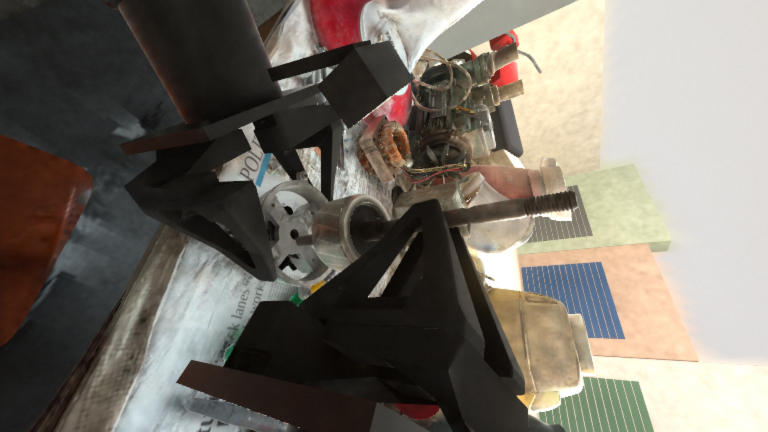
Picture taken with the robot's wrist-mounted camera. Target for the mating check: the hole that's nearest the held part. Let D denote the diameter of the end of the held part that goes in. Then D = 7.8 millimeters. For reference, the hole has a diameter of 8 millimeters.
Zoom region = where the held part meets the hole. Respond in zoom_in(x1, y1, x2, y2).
zoom_in(260, 200, 360, 300)
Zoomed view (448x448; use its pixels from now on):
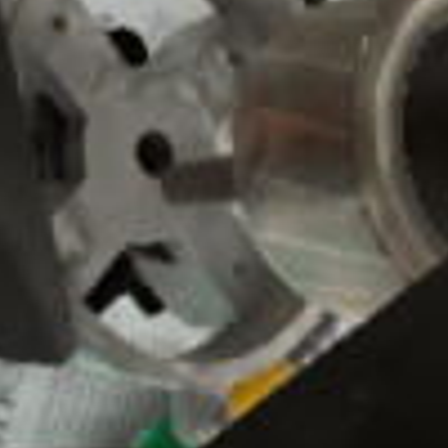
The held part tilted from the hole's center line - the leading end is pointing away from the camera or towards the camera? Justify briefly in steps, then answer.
Leading end at (181, 185)
50 mm back along its center line: (398, 152)
If it were straight, that would be at (429, 142)
The difference has a component of 29.6 px towards the camera
At about 4.14 px/mm, that's 29.6 / 4.14 = 7.1 mm
Its tail end leans asin(7.1 / 50) = 8° that way, so its leading end points away from the camera
So: away
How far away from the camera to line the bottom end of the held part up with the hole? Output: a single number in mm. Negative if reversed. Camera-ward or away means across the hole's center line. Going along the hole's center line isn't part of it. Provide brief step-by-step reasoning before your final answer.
Leading end at (181, 185), hole at (154, 154)
Gap along the axis ≈ 11.6 mm
Pushed straight in, it lands at (131, 194)
Its miss has a component of 30.0 px towards the camera
Scale that way ≈ 4.56 px/mm
Offset = 30.0 / 4.56 = 6.6 mm
So: 6.6
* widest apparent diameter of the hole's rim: 47 px
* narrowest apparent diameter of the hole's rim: 36 px
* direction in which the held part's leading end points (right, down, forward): [-0.78, 0.15, 0.60]
